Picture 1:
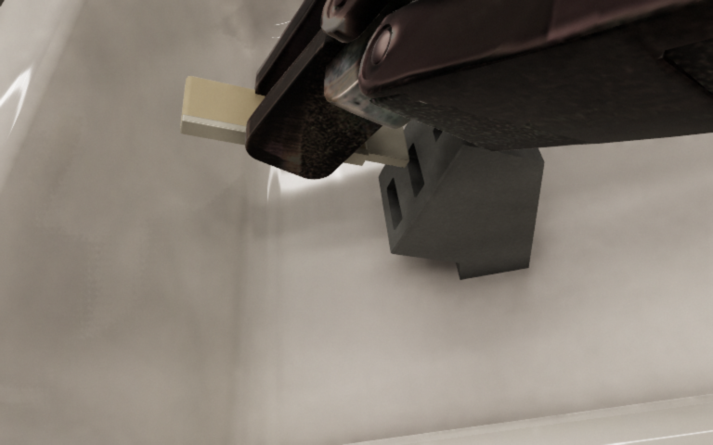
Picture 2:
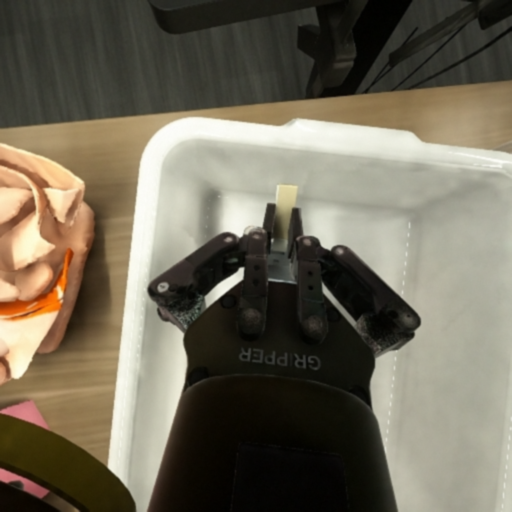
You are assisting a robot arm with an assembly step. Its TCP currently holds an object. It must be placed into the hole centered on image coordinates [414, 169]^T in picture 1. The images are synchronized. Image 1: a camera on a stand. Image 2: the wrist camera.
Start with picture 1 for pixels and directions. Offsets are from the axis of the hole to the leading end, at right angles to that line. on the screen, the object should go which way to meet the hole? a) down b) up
a
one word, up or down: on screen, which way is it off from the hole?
up
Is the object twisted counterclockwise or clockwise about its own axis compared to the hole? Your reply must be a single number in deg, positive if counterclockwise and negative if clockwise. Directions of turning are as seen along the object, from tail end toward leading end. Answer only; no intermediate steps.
-4
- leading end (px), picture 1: [404, 147]
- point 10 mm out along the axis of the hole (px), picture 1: [379, 162]
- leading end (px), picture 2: [279, 250]
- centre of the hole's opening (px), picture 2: [275, 252]
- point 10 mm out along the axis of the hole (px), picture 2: [276, 242]
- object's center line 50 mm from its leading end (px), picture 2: [286, 192]
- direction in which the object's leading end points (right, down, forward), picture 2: [-0.05, 0.86, 0.51]
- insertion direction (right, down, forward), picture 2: [-0.09, 0.86, 0.49]
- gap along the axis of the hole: 4.5 mm
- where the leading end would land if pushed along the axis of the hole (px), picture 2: [278, 255]
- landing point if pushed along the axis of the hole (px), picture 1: [419, 150]
